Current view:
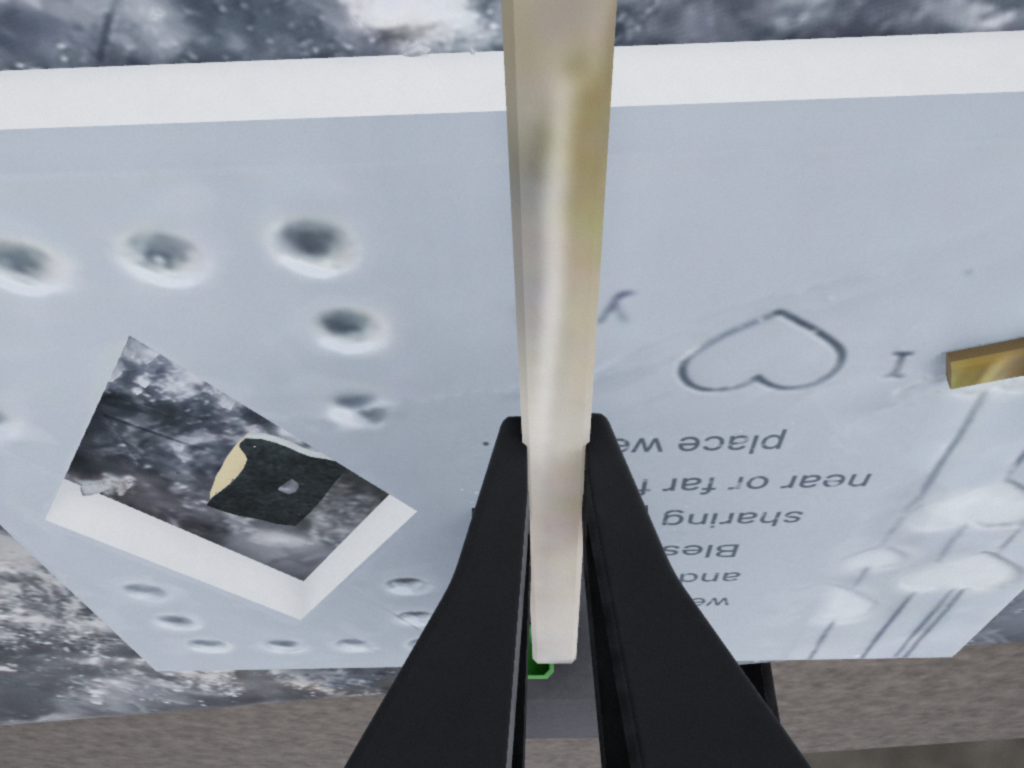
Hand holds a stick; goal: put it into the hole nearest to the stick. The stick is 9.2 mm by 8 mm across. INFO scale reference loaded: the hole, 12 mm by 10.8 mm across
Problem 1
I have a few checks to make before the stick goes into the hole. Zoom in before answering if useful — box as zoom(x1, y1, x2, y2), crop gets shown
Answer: zoom(480, 558, 690, 768)
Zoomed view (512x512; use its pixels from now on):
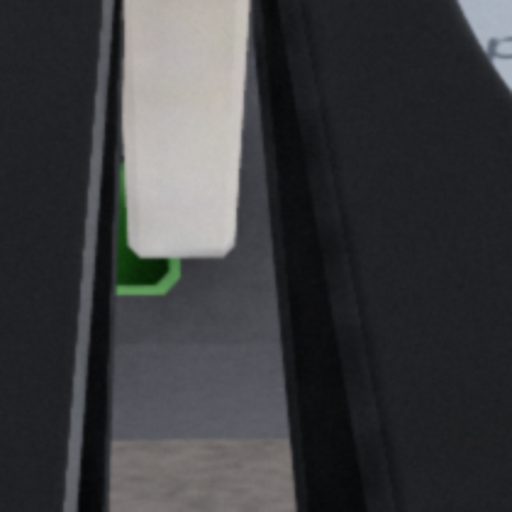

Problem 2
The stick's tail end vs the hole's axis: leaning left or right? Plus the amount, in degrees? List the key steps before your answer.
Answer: Leading end at (180, 212)
30 mm back along its center line: (181, 74)
If it were straight, that would be at (183, 77)
The difference has a component of 1.9 px left
At about 13.01 px/mm, that's 1.9 / 13.01 = 0.1 mm
Its tail end leans asin(0.1 / 30) = 0° that way
So: 0 deg

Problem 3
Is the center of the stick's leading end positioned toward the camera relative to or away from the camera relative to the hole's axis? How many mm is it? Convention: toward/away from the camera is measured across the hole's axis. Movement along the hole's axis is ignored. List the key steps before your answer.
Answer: Leading end at (180, 212), hole at (103, 227)
Gap along the axis ≈ 12.3 mm
Pushed straight in, it lands at (179, 258)
Its miss has a component of 31.4 px toward the camera
Scale that way ≈ 10.68 px/mm
Offset = 31.4 / 10.68 = 2.9 mm
So: 2.9 mm toward

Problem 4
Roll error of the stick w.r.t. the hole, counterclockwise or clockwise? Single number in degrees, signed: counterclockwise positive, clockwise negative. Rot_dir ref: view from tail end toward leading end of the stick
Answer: -1
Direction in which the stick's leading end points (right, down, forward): [0.03, 0.58, 0.81]
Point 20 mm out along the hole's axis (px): (99, 148)
